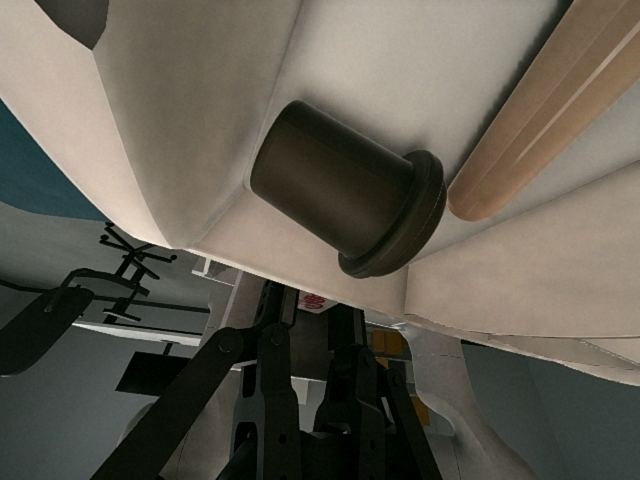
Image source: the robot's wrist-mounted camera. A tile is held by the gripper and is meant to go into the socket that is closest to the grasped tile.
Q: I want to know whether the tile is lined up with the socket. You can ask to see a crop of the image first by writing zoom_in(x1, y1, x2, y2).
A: zoom_in(250, 250, 350, 350)
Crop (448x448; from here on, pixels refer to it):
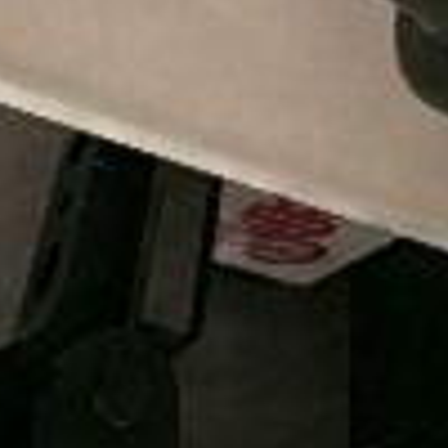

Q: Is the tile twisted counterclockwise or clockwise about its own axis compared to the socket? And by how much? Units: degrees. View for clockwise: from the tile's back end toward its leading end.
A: 0°

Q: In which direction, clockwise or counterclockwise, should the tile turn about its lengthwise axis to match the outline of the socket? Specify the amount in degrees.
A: 0°
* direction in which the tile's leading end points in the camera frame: [-0.54, 0.51, 0.67]
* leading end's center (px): [221, 194]
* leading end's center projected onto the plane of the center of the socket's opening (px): [215, 198]
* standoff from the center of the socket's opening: 2.2 mm

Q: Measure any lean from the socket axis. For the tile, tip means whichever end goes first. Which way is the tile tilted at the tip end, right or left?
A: Left
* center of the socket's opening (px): [221, 190]

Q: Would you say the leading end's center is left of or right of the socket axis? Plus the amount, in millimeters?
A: 0.9 mm left
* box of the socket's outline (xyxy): [95, 86, 327, 296]

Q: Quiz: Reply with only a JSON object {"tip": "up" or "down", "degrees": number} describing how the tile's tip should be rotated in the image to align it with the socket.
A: {"tip": "up", "degrees": 5}

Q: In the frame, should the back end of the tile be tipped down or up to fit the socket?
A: down
